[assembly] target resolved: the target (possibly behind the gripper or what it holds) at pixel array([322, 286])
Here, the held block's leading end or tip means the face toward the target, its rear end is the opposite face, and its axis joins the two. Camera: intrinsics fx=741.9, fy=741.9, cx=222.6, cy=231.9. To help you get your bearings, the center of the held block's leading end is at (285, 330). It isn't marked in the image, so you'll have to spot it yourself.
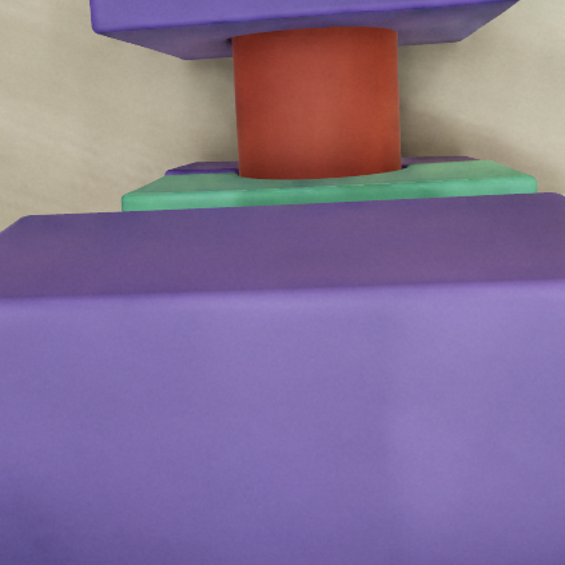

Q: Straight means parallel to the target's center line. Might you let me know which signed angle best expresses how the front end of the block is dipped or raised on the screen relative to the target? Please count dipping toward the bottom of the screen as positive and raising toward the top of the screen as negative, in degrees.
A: -5°

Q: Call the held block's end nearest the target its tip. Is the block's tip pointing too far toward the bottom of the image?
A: No

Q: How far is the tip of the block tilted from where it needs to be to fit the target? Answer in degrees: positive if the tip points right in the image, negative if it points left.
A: -6°

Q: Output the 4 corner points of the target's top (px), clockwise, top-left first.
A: (118, 194), (539, 176), (537, 382), (133, 383)

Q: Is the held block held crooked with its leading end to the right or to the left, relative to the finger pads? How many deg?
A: 0 degrees

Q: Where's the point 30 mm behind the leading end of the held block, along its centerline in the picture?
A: (293, 437)

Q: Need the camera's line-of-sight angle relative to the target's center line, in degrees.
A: 13 degrees

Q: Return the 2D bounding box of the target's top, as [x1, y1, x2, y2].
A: [118, 176, 539, 383]

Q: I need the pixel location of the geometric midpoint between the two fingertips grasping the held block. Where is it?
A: (287, 316)

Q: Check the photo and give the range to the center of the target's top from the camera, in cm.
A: 13.7 cm

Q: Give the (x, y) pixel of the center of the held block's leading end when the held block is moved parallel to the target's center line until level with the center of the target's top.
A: (296, 285)

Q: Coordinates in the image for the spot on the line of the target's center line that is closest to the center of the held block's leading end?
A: (318, 332)

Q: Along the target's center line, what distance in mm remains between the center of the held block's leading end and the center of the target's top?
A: Can't tell exactly from nearly end-on: about 18 to 33 mm. A look from the side would help.

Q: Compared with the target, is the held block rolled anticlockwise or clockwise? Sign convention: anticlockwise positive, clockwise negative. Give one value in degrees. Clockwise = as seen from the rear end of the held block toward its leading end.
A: -1

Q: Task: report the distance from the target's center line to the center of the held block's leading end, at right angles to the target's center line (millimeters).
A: 4.8 mm
